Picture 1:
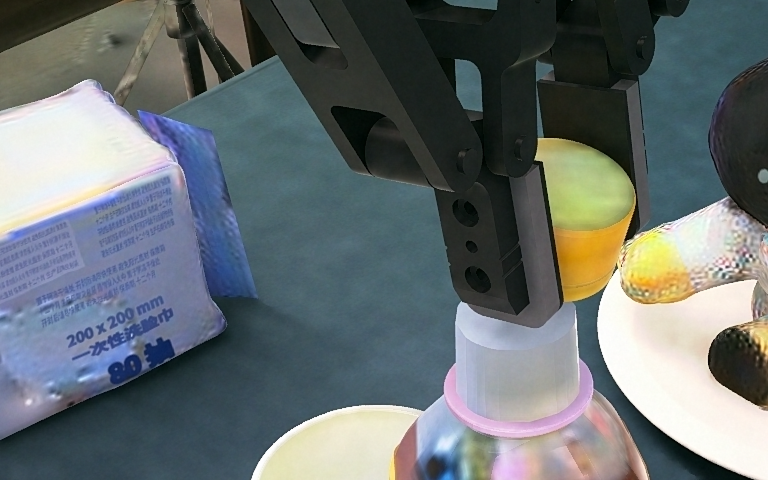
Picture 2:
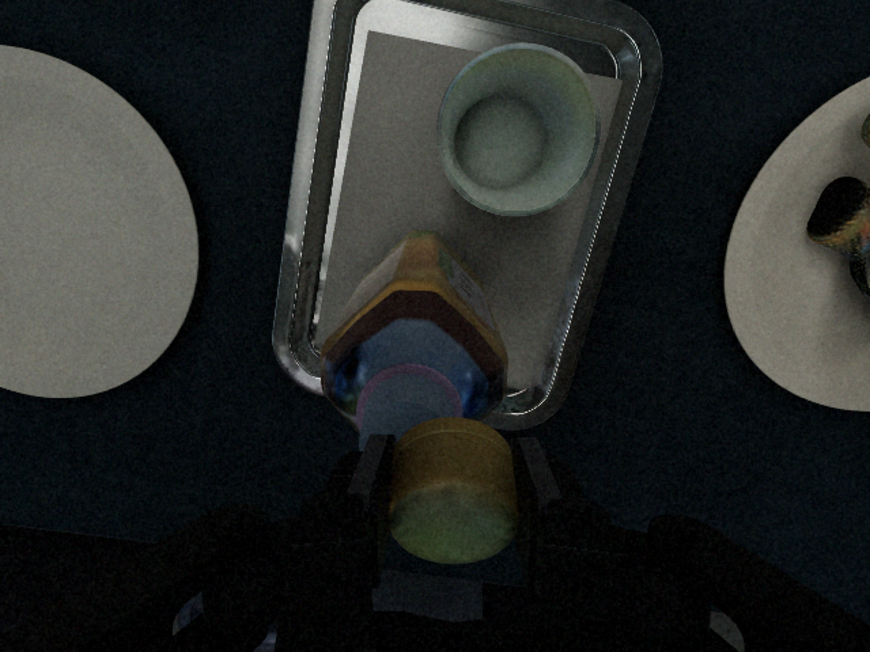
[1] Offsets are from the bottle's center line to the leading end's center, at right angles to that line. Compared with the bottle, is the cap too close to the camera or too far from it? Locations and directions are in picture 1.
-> Too far

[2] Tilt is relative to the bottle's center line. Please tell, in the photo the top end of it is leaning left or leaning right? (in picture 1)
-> right

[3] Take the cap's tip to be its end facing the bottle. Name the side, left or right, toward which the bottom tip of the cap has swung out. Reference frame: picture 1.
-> left

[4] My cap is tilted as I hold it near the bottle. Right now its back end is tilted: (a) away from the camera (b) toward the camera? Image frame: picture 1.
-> b

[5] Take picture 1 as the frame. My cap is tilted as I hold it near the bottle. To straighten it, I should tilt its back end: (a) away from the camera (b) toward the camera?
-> a

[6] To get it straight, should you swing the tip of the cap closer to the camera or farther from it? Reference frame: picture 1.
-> closer

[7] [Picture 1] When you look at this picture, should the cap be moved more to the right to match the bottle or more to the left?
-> left

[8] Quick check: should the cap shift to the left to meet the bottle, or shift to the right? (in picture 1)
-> It should shift to the left.
